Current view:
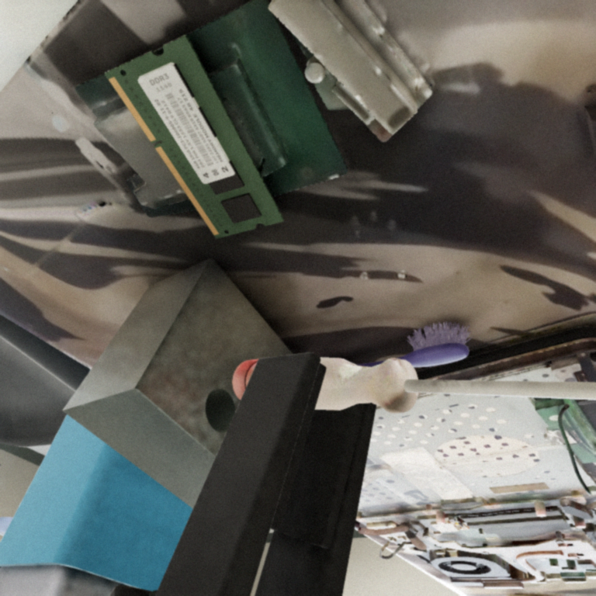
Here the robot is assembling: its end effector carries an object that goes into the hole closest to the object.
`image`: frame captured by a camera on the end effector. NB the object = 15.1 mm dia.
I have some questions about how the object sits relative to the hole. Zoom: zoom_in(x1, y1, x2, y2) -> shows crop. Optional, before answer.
zoom_in(110, 170, 460, 520)
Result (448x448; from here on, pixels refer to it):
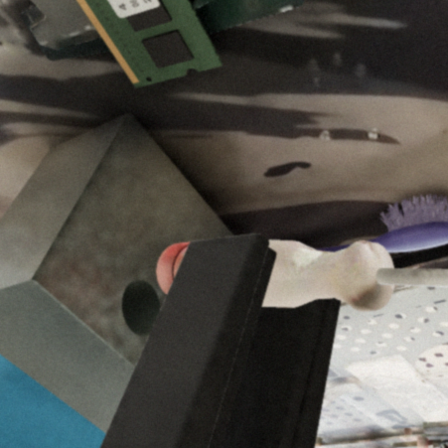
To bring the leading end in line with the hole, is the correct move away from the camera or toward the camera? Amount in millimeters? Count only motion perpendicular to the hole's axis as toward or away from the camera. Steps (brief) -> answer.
Leading end at [177, 270], hole at [141, 307]
Gap along the axis ≈ 24.5 mm
Pushed straight in, it lands at [112, 287]
Its miss has a component of 24.5 px toward the camera
Scale that way ≈ 2.35 px/mm
Offset = 24.5 / 2.35 = 10.4 mm
Answer: Away, 10.4 mm
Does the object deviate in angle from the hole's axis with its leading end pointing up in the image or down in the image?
Up
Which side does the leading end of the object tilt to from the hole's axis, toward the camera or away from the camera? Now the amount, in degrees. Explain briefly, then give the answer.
If it were straight, the object would be seen about 52° from end-on
It's seen about 33° from end-on
Its back end leans 52 - 33 = 19° toward the camera, so its leading end points away from the camera
Answer: Away, 19°
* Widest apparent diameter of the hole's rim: 57 px
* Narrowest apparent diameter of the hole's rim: 38 px
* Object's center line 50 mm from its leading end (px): [308, 274]
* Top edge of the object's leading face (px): [173, 243]
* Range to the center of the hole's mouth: 18.7 cm
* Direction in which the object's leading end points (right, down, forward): [-0.63, 0.12, 0.77]
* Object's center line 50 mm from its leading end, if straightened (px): [343, 226]
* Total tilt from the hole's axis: 22°
